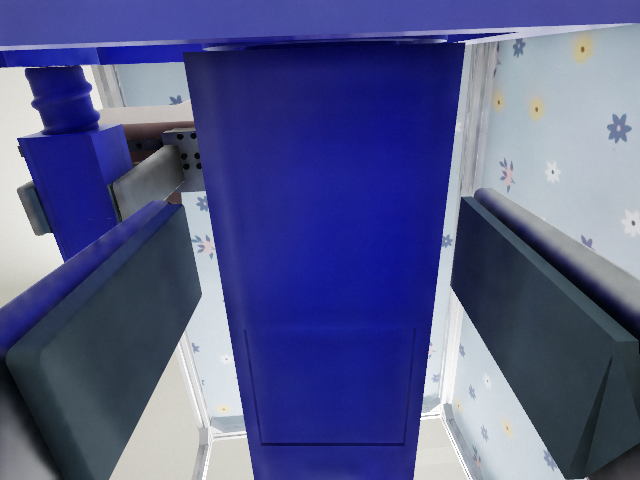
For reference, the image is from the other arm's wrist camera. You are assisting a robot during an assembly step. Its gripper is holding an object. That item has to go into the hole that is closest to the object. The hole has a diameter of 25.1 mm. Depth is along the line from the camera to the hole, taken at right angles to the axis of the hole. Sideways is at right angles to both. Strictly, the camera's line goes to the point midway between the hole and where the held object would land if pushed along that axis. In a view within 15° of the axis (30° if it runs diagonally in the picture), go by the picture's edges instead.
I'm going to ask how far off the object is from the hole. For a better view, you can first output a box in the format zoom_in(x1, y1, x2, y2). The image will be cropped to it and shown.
zoom_in(0, 40, 240, 280)
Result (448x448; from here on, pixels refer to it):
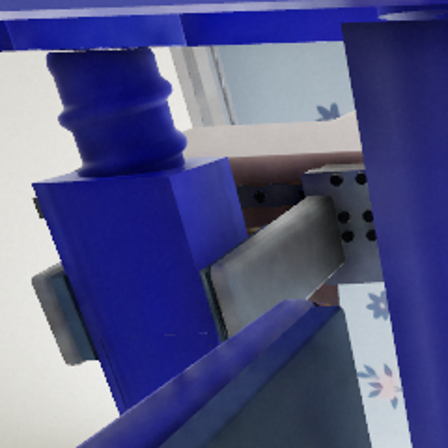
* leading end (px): (99, 50)
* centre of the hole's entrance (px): (105, 48)
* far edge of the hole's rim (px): (105, 48)
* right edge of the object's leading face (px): (153, 48)
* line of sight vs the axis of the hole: 89°
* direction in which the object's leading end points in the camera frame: [-0.04, -0.90, -0.43]
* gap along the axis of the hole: 0.5 mm
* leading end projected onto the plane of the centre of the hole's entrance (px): (99, 48)

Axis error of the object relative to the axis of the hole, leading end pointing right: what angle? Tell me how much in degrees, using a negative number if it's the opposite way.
-1

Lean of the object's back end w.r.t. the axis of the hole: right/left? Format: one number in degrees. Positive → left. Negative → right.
-1
